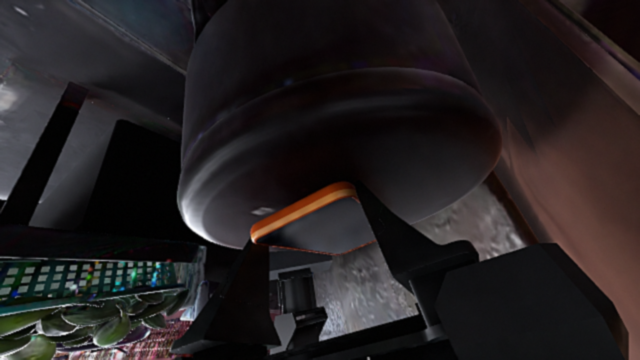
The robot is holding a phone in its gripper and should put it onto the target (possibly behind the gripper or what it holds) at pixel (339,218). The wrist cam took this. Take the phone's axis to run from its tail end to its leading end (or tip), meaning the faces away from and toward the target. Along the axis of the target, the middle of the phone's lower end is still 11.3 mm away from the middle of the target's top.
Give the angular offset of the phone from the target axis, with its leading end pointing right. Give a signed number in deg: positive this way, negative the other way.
-7
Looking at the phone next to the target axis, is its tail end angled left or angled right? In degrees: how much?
Right, 7°
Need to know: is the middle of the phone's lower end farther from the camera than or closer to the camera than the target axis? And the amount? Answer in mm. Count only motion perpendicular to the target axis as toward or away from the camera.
Hard to tell from this view: somewhere between 32 mm closer and 17 mm closer. A closer look or another angle would help.
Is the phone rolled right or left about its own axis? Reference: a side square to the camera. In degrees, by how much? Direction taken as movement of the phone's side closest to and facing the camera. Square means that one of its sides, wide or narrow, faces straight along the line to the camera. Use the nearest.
Left, 17°
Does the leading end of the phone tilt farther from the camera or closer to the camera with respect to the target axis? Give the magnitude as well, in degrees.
Farther, 1°
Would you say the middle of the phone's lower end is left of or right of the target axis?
Left
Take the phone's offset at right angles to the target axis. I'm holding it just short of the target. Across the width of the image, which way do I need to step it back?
To the right.
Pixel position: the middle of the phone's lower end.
(338, 224)
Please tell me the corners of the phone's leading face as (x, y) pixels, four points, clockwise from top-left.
(244, 226), (343, 175), (392, 223), (336, 246)
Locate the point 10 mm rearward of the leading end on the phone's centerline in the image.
(342, 234)
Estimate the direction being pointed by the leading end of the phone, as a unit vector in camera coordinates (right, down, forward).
[-0.28, -0.83, 0.48]
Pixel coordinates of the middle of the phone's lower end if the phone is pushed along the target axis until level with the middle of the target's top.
(336, 213)
